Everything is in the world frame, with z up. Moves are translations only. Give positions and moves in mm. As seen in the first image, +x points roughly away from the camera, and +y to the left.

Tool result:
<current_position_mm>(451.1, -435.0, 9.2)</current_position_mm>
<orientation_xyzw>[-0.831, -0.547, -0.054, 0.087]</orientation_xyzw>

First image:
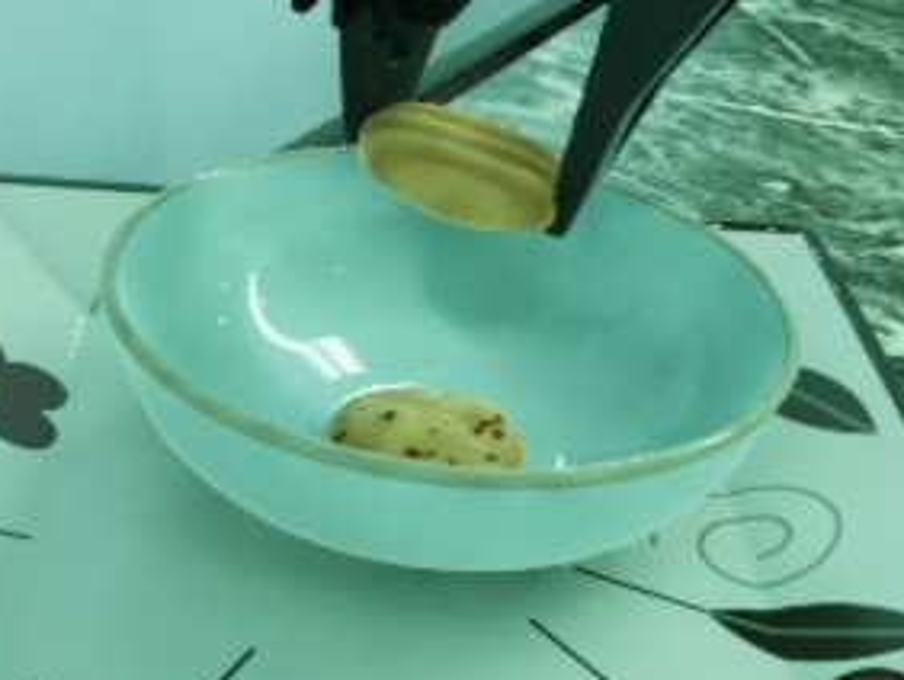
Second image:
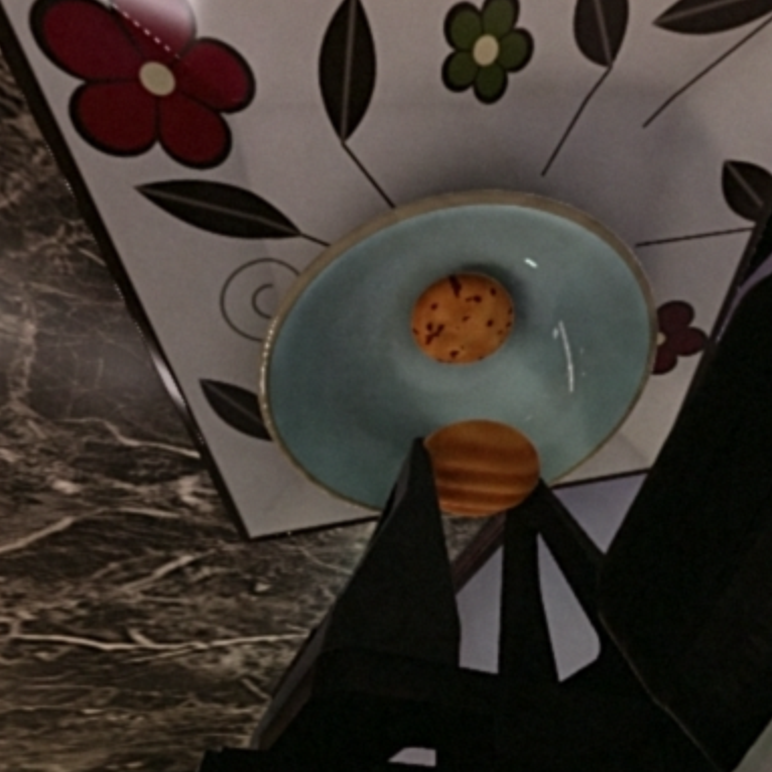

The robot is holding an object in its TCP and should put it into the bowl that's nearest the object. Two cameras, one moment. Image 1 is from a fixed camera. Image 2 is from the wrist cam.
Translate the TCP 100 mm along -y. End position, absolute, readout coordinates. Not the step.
(451.1, -535.0, 9.2)
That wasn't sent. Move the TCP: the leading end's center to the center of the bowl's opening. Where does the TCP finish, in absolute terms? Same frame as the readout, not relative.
(433.3, -435.2, -2.8)
